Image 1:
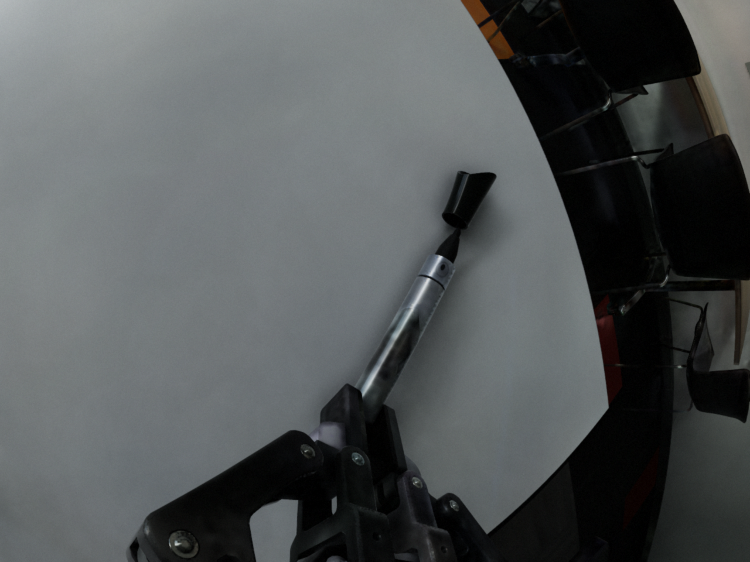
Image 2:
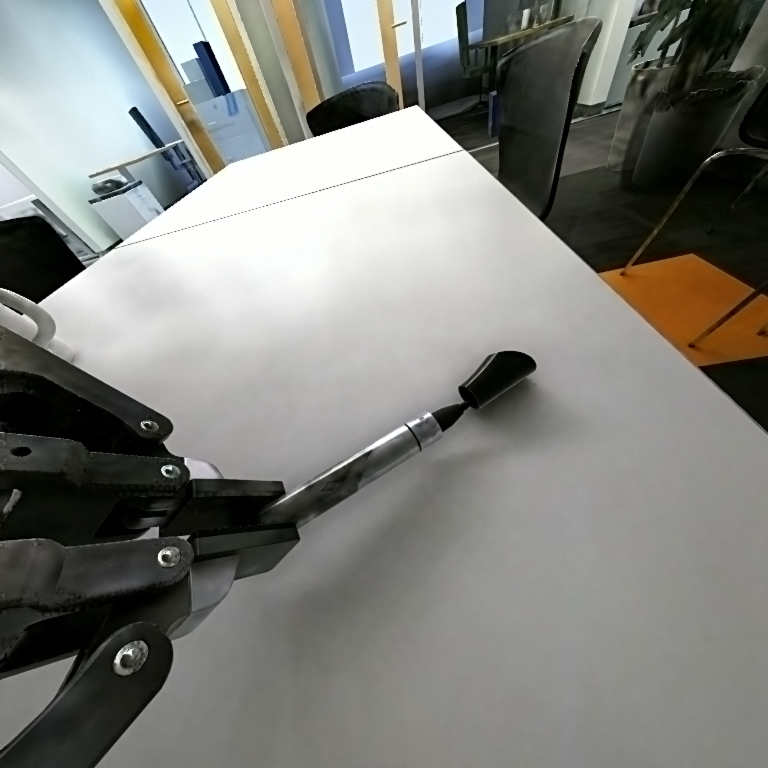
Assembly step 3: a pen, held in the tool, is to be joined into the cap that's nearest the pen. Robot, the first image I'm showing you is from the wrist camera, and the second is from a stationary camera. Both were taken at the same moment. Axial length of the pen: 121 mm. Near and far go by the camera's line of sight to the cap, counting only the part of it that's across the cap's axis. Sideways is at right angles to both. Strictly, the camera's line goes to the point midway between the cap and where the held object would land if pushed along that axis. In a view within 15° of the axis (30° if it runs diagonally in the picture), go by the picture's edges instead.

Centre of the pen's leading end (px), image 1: (459, 228)
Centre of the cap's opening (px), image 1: (454, 220)
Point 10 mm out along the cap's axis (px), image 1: (446, 235)
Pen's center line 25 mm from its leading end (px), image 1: (440, 265)
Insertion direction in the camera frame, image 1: [0.50, -0.84, 0.19]
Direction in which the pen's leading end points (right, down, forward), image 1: [0.49, -0.82, 0.31]
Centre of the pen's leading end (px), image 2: (469, 402)
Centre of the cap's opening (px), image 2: (468, 397)
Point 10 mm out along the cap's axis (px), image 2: (454, 408)
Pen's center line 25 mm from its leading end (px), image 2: (430, 426)
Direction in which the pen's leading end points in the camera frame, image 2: [0.86, -0.45, 0.25]
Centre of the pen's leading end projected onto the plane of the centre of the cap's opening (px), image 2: (473, 399)
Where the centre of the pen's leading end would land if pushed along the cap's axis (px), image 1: (461, 224)
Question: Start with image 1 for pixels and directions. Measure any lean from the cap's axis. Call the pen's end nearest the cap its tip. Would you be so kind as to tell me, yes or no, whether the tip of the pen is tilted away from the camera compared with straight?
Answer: Yes
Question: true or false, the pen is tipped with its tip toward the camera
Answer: false
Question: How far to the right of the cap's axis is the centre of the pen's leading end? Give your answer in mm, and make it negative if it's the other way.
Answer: 4.1
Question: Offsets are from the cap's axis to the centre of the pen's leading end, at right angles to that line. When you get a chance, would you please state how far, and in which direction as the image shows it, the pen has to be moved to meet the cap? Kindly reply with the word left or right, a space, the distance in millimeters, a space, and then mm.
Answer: left 4.1 mm
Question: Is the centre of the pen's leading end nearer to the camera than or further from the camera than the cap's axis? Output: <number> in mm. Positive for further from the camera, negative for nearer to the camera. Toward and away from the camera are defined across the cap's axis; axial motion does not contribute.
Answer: -0.2
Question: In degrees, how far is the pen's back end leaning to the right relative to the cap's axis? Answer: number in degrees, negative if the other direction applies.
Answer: 1.0
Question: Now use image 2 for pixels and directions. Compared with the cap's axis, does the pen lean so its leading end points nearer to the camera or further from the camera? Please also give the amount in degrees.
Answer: 5.2 deg further
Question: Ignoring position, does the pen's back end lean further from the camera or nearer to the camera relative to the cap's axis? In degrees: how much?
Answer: 5.2 deg nearer
